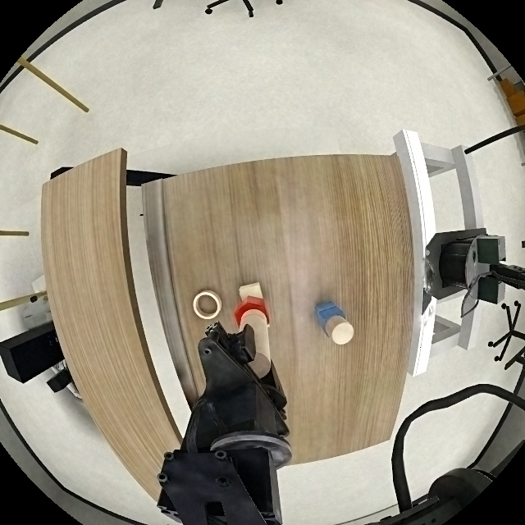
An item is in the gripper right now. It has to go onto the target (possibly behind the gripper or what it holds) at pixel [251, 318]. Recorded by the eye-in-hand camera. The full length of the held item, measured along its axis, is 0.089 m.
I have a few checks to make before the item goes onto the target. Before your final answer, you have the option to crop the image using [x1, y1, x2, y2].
[200, 250, 320, 370]
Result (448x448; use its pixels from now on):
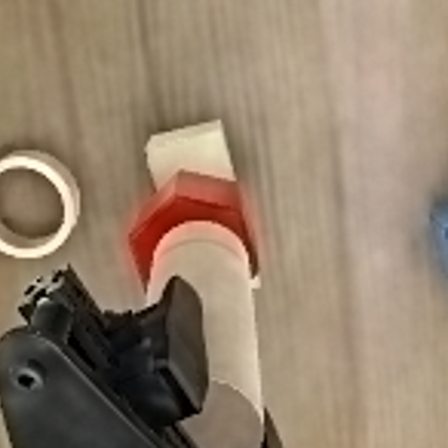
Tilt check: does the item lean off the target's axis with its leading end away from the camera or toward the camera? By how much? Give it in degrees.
4.5° toward
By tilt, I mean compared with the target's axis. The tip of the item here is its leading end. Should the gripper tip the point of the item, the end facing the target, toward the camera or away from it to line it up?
Away from it
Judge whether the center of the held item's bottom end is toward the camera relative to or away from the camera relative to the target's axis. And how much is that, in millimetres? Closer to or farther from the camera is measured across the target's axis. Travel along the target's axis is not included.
0.4 mm toward
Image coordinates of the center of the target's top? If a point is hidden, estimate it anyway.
(193, 257)
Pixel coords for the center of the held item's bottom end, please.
(201, 264)
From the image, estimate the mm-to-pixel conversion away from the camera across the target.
3.0
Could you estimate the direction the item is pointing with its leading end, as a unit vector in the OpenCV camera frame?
[-0.01, -0.15, 0.99]
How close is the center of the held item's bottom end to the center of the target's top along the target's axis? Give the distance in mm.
Unclear from this far: about 0 to 12 mm. A closer look would help.
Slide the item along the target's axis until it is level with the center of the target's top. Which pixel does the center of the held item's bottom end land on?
(201, 256)
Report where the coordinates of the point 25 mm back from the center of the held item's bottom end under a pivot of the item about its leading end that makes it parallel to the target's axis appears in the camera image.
(199, 294)
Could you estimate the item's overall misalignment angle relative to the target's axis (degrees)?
4.5
